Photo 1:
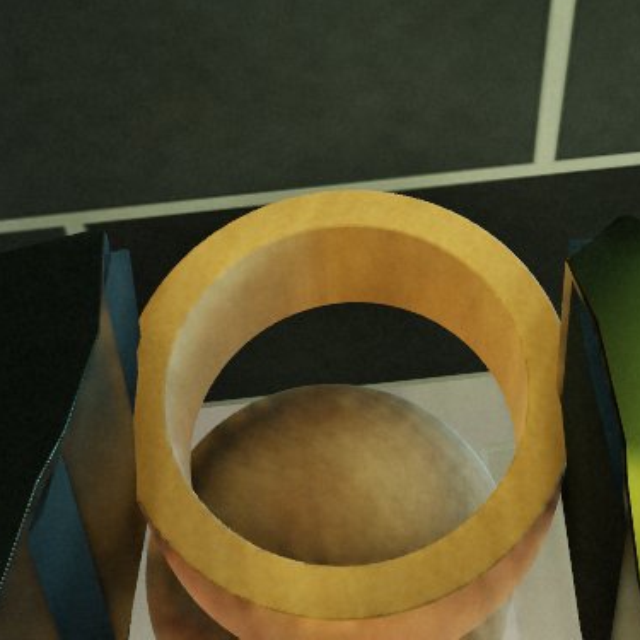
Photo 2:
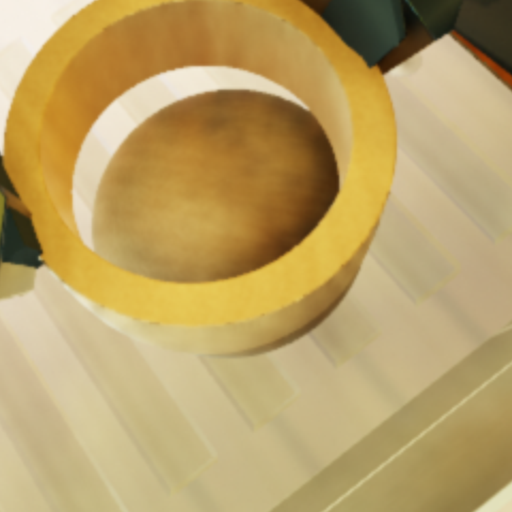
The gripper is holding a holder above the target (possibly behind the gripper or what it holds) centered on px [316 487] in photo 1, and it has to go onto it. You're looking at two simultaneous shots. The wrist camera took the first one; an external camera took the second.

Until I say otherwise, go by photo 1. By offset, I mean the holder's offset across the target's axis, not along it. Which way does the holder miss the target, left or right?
right
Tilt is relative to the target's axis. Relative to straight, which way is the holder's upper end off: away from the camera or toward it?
Its upper end is off toward the camera.
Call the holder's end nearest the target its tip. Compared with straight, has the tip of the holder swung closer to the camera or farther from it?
farther
